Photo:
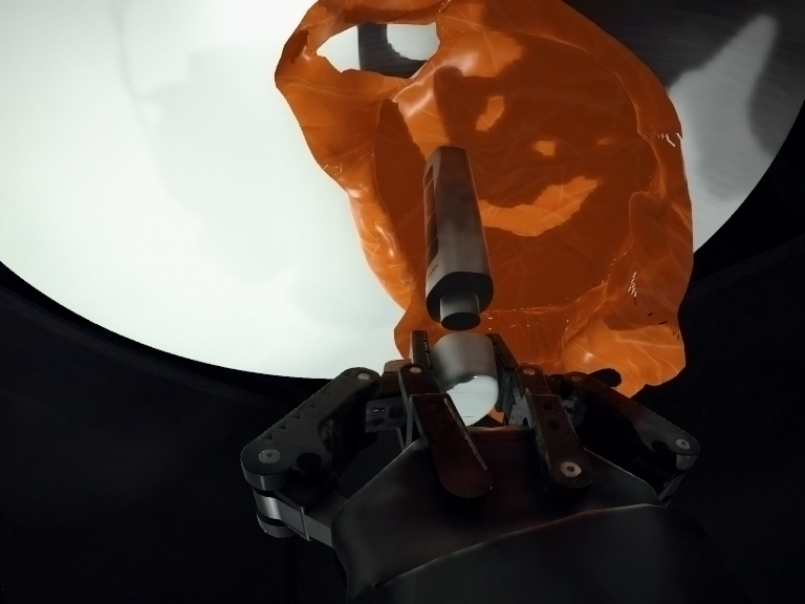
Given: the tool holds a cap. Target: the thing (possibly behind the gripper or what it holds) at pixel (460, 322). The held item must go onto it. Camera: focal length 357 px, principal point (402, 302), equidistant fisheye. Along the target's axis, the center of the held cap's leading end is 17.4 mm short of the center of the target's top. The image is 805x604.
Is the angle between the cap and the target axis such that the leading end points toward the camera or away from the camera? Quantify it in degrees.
Away, 13.2 degrees
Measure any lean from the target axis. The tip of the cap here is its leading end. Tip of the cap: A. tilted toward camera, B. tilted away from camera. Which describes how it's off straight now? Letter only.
B
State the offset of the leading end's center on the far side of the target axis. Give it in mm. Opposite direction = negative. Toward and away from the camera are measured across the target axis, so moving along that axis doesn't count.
8.0
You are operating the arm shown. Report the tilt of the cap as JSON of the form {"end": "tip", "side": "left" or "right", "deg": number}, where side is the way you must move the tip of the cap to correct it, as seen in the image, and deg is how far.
{"end": "tip", "side": "right", "deg": 2.1}
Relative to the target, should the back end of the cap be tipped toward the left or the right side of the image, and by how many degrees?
Toward the left side, 2.1 degrees
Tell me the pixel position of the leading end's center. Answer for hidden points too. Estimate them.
(457, 364)
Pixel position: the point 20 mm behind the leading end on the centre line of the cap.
(461, 403)
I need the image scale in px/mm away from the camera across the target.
1.0
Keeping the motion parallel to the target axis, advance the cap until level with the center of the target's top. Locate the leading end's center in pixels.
(455, 330)
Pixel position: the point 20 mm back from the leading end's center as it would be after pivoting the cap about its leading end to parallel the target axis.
(459, 407)
